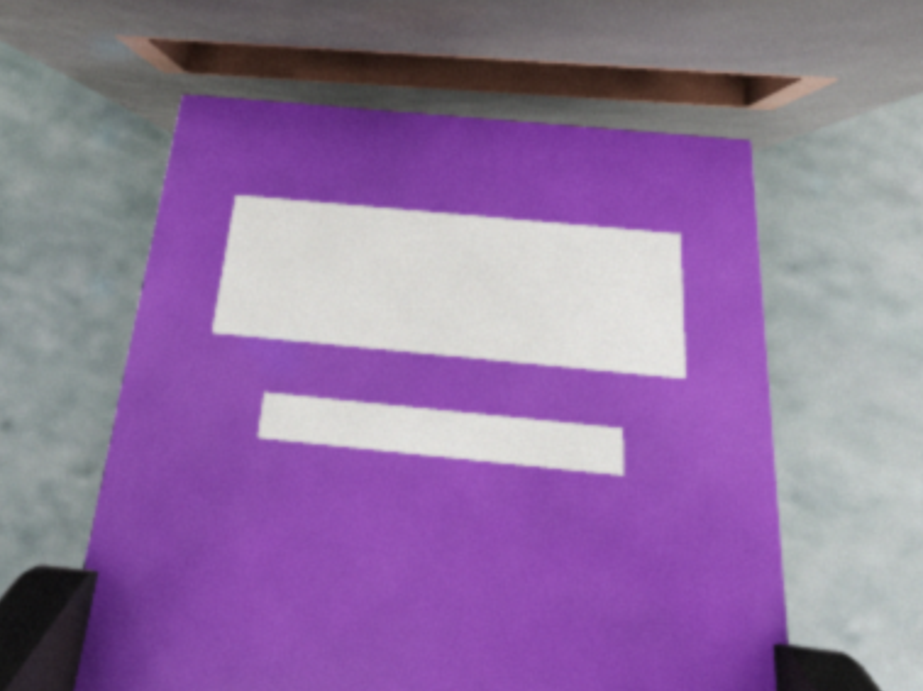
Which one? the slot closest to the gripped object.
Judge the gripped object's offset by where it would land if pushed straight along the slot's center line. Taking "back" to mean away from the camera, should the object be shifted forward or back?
forward

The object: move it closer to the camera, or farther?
Closer

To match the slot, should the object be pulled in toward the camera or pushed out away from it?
Pulled in

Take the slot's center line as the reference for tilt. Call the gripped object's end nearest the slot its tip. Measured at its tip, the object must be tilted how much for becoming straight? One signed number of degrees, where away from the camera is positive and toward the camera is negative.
-8°

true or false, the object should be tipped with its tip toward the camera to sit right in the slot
true
